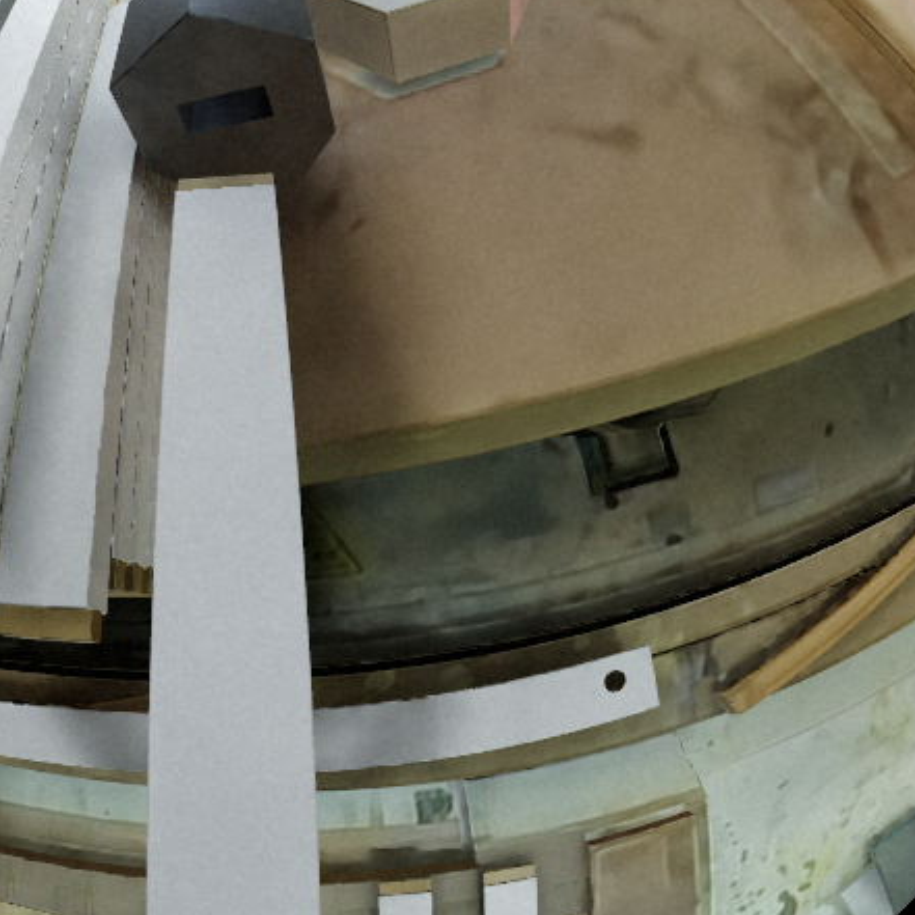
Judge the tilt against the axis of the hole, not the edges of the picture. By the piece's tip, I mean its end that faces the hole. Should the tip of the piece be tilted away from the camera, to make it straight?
No
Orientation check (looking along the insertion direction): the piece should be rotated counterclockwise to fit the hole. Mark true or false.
True
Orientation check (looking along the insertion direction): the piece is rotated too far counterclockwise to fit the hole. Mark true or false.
False
